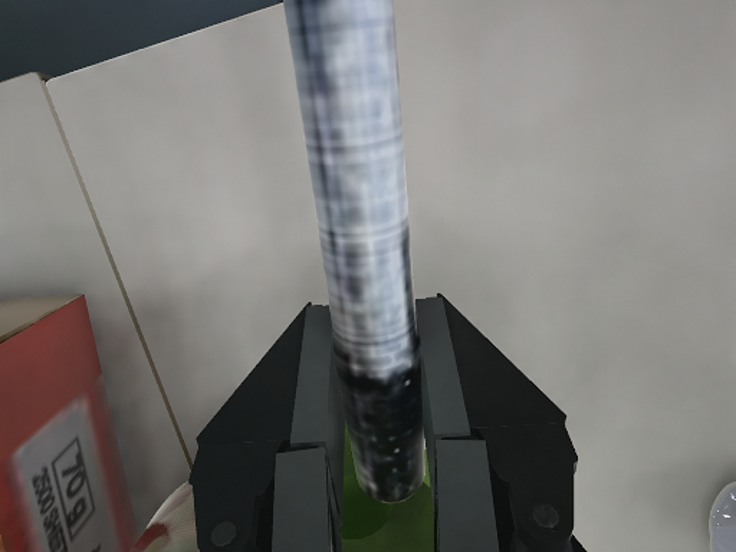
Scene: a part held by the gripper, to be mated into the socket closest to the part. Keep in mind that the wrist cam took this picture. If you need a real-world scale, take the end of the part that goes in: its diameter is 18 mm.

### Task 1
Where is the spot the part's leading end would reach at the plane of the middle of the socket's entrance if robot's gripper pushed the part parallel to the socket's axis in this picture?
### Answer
[392, 490]

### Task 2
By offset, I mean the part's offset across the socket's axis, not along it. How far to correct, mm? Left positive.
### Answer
10 mm

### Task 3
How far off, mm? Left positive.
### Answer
-10 mm

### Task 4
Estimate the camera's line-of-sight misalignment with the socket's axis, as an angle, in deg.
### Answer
40°

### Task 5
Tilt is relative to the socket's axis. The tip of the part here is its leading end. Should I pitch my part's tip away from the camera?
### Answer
Yes.

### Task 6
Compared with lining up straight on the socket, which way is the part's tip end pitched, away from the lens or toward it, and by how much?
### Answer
Toward the lens, 2°

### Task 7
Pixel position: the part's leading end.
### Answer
[391, 481]

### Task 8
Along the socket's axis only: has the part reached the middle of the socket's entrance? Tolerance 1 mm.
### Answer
No

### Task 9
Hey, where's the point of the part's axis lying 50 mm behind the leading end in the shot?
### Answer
[372, 307]

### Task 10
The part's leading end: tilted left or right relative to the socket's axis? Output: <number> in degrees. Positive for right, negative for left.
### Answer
-1

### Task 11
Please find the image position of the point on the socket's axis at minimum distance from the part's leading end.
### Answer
[353, 496]

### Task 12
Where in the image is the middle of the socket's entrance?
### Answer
[355, 504]

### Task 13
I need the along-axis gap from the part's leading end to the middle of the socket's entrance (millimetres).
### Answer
3 mm

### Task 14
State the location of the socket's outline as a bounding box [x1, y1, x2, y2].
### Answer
[317, 474, 392, 539]

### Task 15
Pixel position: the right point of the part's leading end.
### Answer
[421, 477]

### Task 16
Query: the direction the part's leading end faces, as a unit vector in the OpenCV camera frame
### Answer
[0.10, 0.89, 0.44]

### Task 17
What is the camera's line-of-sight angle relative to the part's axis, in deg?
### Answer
43°

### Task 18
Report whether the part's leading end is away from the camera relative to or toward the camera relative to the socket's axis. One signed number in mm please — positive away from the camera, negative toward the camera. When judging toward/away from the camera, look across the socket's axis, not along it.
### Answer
2
